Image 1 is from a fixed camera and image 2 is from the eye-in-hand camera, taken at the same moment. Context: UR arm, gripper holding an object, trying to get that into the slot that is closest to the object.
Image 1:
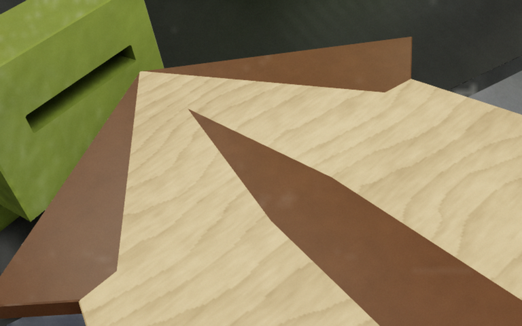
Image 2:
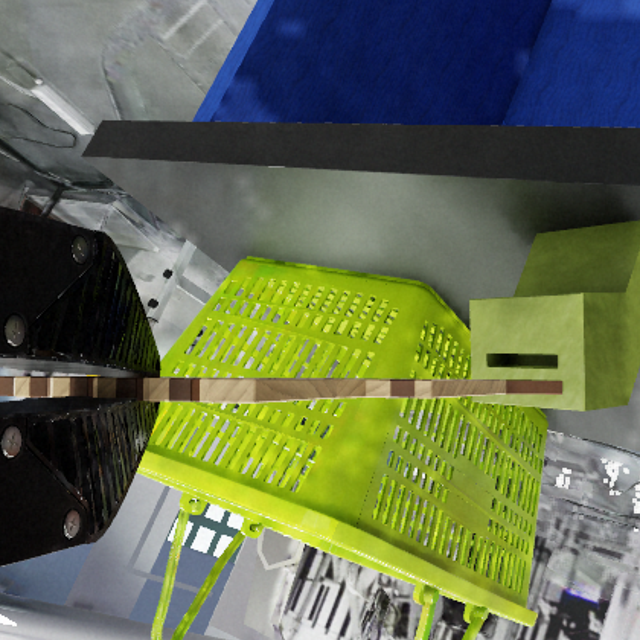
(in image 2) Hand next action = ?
Swing the object's rear end 3 degrees down in the image and 16 degrees farther from the camera, pivoting on its leading end. Move the object 9.0 mm up in the image and 2.8 mm closer to the camera. Then push it straight in.
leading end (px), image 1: (142, 78)
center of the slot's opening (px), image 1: (85, 86)
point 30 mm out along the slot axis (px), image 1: (149, 108)
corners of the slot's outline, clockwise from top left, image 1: (24, 116), (130, 44), (136, 61), (33, 133)
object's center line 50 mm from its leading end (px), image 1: (247, 161)
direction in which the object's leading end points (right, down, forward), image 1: [-0.63, -0.49, 0.60]
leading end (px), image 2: (473, 384)
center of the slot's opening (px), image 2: (520, 360)
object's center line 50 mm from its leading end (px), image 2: (406, 385)
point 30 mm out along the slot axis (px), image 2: (473, 364)
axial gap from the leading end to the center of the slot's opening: 28.5 mm
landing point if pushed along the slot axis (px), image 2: (518, 380)
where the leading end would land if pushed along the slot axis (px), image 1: (79, 59)
